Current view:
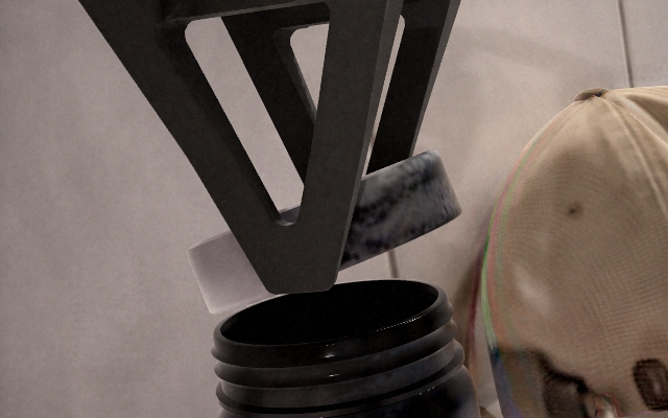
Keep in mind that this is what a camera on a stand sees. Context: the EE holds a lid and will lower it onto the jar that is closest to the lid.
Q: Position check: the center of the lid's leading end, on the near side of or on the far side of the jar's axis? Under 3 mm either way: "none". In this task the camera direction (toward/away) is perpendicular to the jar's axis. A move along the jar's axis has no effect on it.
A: none

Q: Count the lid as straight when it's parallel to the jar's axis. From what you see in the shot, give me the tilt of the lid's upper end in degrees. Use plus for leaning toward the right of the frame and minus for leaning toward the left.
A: -12°

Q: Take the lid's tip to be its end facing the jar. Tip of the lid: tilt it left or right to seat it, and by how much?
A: Left by 12°

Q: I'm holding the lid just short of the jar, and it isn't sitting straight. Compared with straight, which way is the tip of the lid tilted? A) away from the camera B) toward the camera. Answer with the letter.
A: B
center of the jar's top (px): (329, 310)
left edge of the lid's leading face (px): (210, 313)
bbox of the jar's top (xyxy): [211, 277, 447, 347]
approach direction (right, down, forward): [0.17, 0.97, 0.16]
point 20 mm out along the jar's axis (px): (314, 229)
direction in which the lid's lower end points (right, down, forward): [0.37, 0.93, 0.02]
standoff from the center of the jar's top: 11 mm
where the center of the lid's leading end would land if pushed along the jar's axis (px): (344, 307)
